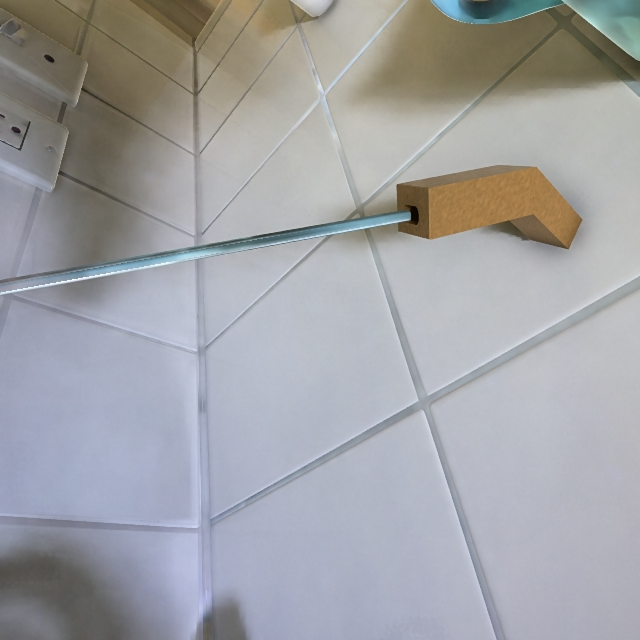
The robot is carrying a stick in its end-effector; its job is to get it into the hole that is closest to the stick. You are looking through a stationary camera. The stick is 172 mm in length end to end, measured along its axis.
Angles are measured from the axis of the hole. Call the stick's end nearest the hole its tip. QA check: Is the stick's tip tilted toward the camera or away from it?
The tip is tilted 3° toward the camera.
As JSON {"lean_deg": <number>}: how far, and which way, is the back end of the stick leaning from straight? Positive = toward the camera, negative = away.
{"lean_deg": -3}
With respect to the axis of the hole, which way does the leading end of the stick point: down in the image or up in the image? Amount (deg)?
Down, 2°
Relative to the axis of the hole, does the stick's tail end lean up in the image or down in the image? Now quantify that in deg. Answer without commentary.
Up, 2°
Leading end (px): (406, 215)
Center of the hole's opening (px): (411, 214)
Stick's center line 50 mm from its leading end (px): (228, 247)
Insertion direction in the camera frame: [0.89, -0.26, 0.37]
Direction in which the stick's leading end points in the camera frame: [0.92, -0.22, 0.33]
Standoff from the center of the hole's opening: 1.4 mm
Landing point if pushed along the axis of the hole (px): (410, 214)
